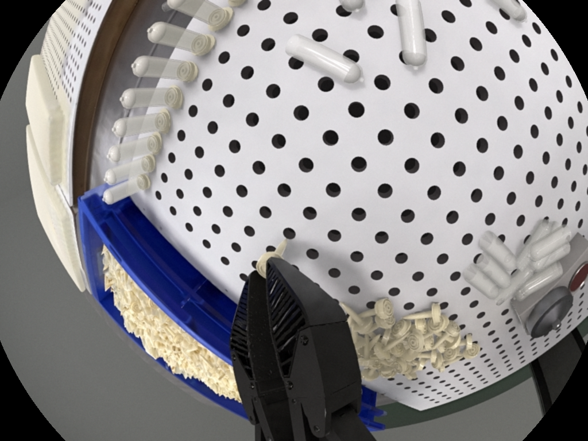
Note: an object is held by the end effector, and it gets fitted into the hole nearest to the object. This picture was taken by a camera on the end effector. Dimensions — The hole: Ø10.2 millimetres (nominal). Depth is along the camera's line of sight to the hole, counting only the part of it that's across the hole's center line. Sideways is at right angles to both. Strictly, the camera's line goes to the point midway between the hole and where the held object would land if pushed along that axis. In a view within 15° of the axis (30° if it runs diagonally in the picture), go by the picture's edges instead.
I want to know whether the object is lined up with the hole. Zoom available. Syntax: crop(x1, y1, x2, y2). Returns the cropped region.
crop(230, 190, 330, 290)
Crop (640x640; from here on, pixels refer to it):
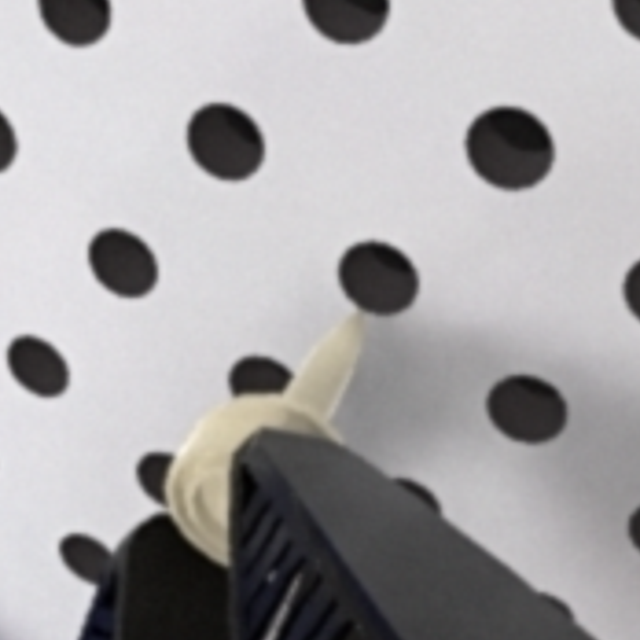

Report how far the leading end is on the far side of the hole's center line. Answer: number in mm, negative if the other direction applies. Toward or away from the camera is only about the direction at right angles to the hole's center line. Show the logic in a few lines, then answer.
Leading end at [364, 307], hole at [377, 278]
Gap along the axis ≈ 2.8 mm
Pushed straight in, it lands at [371, 296]
Its miss has a component of 18.5 px farther from the camera
Scale that way ≈ 6.88 px/mm
Offset = 18.5 / 6.88 = 2.7 mm
Final answer: +2.7

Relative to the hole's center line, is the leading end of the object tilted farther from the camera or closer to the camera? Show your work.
If it were straight, the object would be seen about 35° from end-on
It's seen about 38° from end-on
Its back end leans 38 - 35 = 3° farther from the camera, so its leading end points closer to the camera
Final answer: closer
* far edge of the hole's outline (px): [359, 308]
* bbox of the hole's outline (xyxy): [337, 240, 418, 315]
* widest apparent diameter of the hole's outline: 85 px
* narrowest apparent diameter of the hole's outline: 70 px
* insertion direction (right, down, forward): [0.28, -0.42, 0.86]
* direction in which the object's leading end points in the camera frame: [0.29, -0.47, 0.83]
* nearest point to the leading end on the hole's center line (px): [370, 289]
